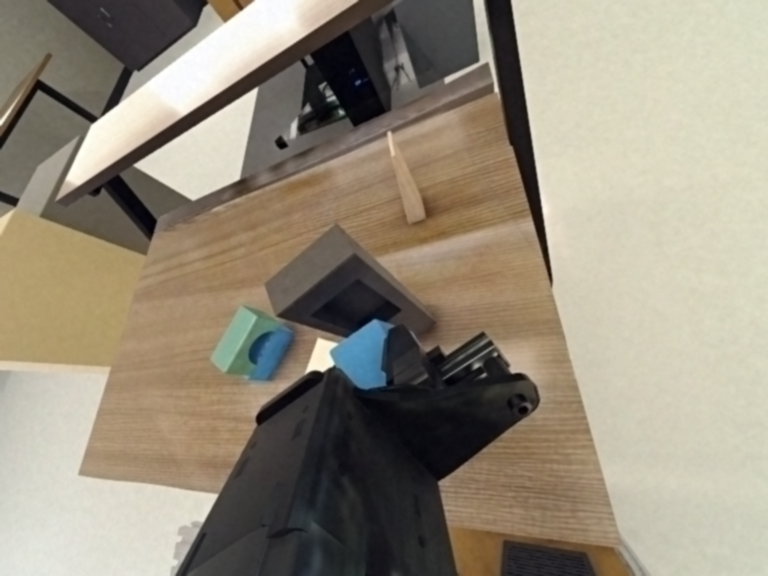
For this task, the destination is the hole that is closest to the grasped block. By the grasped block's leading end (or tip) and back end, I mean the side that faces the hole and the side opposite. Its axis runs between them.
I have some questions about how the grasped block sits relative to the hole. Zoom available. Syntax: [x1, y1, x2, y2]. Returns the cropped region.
[260, 240, 440, 420]
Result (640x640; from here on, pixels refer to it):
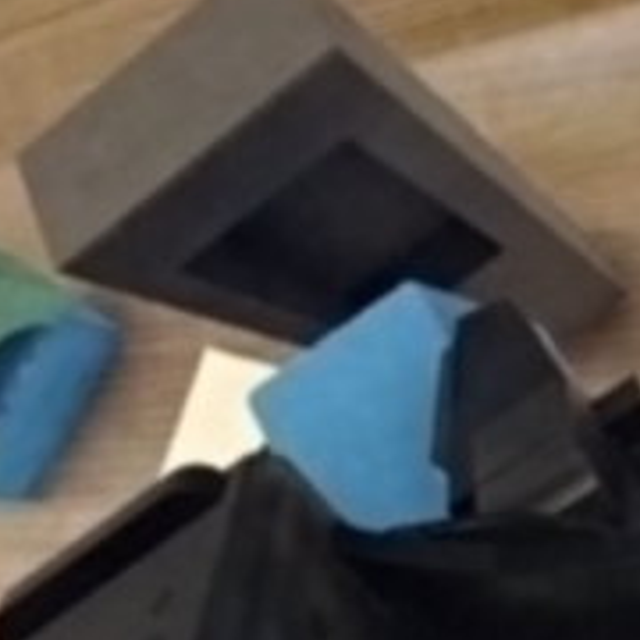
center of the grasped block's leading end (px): (413, 352)
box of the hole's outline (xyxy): [175, 136, 506, 343]
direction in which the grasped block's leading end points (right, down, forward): [-0.48, -0.78, 0.40]
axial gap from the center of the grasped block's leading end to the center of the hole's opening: 19.4 mm
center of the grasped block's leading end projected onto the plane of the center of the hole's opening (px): (362, 260)
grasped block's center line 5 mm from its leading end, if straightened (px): (427, 378)
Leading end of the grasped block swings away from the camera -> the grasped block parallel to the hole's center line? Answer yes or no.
yes
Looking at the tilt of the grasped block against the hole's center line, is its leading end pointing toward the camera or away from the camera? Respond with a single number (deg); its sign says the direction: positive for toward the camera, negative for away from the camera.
6
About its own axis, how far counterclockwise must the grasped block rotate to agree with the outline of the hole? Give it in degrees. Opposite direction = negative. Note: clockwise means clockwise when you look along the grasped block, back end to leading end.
0
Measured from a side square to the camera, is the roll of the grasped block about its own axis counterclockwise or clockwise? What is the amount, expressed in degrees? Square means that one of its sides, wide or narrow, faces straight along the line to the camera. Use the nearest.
18 degrees counterclockwise
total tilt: 6 degrees
